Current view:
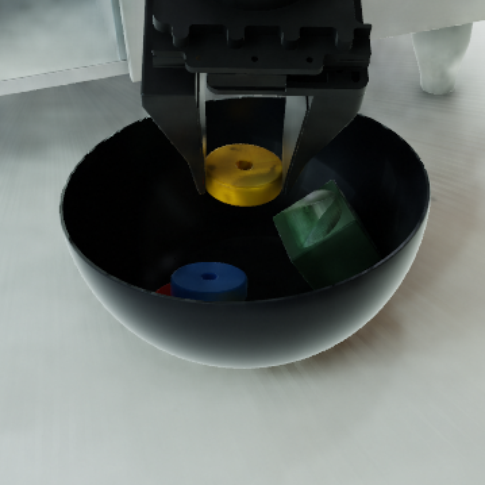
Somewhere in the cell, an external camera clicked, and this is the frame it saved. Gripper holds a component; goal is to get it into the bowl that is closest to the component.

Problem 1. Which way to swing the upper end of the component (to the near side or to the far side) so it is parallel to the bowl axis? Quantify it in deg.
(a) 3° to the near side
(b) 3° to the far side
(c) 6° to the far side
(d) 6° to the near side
b

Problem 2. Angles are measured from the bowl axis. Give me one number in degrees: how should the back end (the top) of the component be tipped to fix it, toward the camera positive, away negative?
-3°

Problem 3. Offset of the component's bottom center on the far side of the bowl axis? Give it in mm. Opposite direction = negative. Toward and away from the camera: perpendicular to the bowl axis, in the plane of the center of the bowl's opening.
-8.3

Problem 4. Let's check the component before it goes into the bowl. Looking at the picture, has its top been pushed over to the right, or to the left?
Right
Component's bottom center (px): (242, 183)
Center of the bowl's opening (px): (243, 183)
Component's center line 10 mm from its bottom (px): (244, 165)
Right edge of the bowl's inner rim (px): (423, 170)
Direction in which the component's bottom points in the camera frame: [-0.07, 0.81, 0.58]
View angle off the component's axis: 54°
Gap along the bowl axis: 5.3 mm
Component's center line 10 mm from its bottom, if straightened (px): (241, 165)
